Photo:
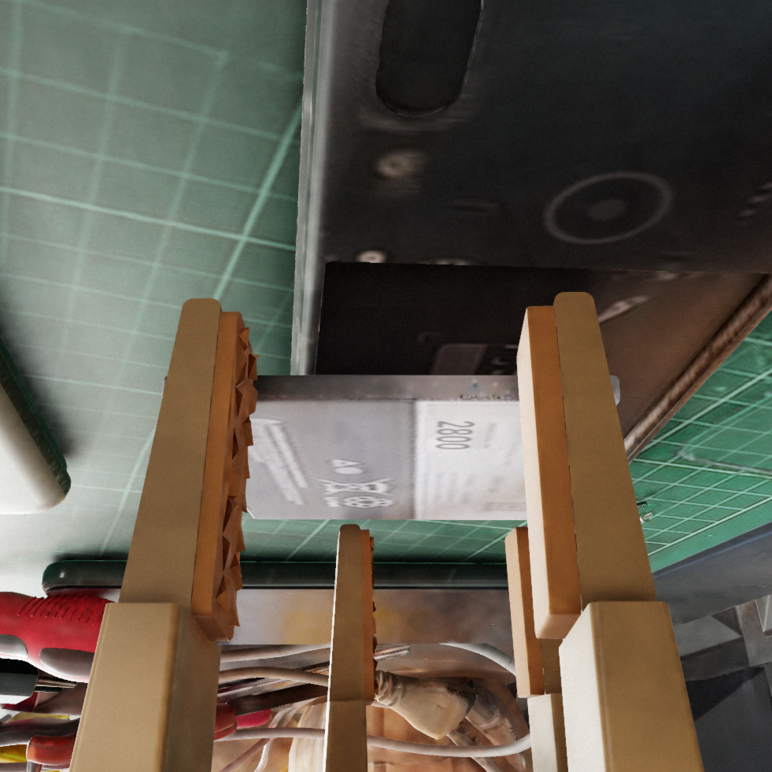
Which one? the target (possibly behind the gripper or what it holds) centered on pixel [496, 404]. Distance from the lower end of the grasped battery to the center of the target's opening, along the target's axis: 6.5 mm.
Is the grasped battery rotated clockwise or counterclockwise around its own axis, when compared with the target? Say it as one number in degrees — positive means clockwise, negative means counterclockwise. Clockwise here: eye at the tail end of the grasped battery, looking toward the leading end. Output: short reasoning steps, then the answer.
Across its leading end, its midline runs from [218, 452] to [569, 454]
Matched to the target, that would run from [215, 445] to [564, 460]
So it's rolled about 8° counterclockwise
Answer: -8
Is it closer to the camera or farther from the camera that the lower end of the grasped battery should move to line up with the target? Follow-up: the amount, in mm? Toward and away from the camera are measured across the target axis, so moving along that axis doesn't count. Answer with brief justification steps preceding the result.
Leading end at [392, 453], target at [496, 404]
Gap along the axis ≈ 6.5 mm
Pushed straight in, it lands at [391, 418]
Its miss has a component of 5.7 px farther from the camera
Scale that way ≈ 2.51 px/mm
Offset = 5.7 / 2.51 = 2.3 mm
Answer: 2.3 mm closer
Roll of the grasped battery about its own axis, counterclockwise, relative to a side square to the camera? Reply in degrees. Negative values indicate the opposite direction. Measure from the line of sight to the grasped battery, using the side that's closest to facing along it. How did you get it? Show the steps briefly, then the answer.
Across its leading end, its midline runs from [218, 452] to [569, 454]
Square to the camera, that would run from [217, 451] to [569, 455]
So it's rolled about 1° counterclockwise
Answer: 1
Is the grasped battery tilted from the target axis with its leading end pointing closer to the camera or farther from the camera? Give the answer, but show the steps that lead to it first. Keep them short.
If it were straight, the grasped battery would be seen about 67° from end-on
It's seen about 74° from end-on
Its tail end leans 74 - 67 = 7° farther from the camera, so its leading end points closer to the camera
Answer: closer
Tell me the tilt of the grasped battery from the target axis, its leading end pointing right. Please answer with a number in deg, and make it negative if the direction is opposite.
4
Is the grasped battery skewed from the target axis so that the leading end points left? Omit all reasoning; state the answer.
no
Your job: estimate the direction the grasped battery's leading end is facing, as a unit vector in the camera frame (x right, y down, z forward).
[0.02, -0.95, 0.33]
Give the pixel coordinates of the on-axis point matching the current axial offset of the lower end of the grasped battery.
[500, 440]
